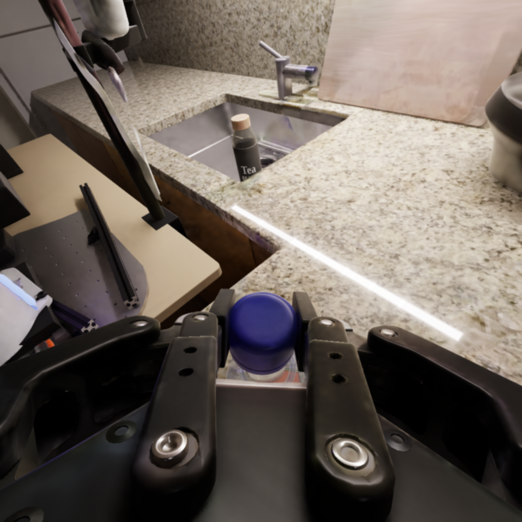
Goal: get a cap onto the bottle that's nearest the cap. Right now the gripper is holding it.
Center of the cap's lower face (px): [261, 342]
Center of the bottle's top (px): [262, 351]
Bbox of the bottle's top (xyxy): [238, 329, 286, 375]
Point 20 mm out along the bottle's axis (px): [255, 332]
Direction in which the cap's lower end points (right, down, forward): [-0.02, 0.68, 0.73]
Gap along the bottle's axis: 13.8 mm
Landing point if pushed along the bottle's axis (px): [265, 355]
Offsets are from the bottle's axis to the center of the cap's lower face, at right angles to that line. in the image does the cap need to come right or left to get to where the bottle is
left
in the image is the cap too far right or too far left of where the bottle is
too far right
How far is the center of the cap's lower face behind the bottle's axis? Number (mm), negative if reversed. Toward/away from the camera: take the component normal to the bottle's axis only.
-2.6
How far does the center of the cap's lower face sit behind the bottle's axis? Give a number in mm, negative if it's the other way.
-2.6
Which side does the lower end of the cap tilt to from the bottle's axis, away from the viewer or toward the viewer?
Away
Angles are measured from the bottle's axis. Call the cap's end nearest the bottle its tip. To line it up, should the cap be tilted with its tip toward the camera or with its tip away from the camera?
Tilt it 3° with its tip toward the camera.
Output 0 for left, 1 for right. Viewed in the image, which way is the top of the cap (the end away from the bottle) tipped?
1
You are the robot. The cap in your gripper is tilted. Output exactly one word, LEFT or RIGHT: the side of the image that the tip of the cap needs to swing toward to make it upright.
RIGHT
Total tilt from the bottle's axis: 10°
